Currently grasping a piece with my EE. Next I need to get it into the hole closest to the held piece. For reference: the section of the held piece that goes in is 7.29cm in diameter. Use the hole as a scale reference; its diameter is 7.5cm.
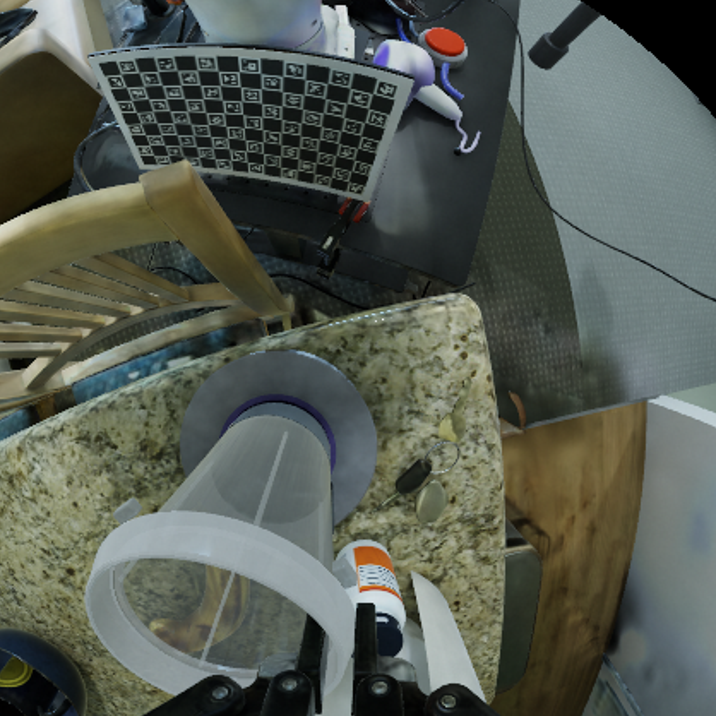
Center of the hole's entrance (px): (276, 453)
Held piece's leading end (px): (277, 451)
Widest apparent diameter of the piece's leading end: 104 px
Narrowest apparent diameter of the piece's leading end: 91 px
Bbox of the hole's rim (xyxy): [223, 400, 329, 502]
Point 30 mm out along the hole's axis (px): (271, 467)
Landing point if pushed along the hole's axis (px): (278, 447)
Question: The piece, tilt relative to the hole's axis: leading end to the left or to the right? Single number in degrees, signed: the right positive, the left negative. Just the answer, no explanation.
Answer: 1
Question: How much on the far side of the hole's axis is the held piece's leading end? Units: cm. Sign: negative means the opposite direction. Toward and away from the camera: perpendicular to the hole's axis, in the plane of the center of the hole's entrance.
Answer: -0.44
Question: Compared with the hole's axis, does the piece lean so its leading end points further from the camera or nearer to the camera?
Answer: Nearer
